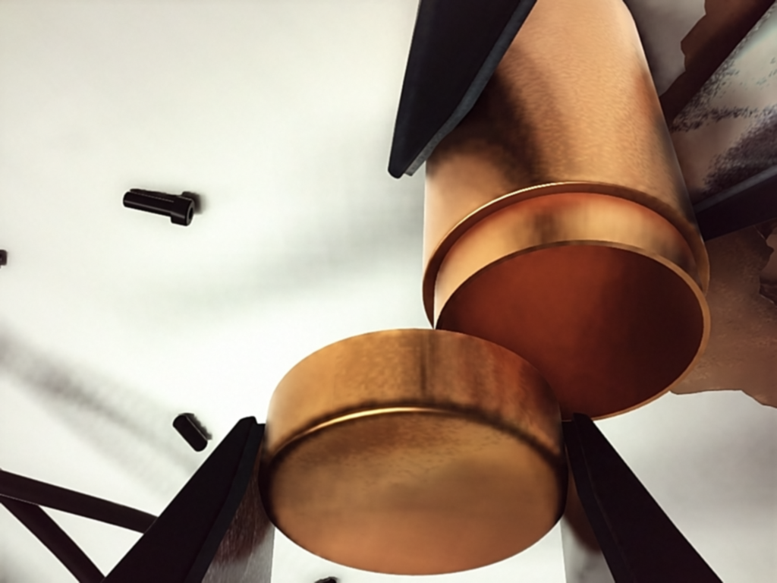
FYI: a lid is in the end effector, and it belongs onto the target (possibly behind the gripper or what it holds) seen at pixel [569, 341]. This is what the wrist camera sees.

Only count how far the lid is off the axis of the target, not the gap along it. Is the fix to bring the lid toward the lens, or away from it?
Toward the lens, 6.5 mm.

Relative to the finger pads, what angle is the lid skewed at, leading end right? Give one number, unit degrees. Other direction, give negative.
0

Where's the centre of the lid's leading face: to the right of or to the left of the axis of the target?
left

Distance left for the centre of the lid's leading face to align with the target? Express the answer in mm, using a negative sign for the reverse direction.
-18.0

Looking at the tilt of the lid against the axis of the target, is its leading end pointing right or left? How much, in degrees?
left, 1°
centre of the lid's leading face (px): (413, 425)
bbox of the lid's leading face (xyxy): [267, 326, 560, 504]
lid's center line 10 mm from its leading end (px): (413, 501)
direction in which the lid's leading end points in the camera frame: [0.02, -0.70, 0.71]
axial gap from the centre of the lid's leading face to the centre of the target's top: 6.1 mm
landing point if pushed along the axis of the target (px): (414, 384)
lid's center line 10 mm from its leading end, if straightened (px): (410, 501)
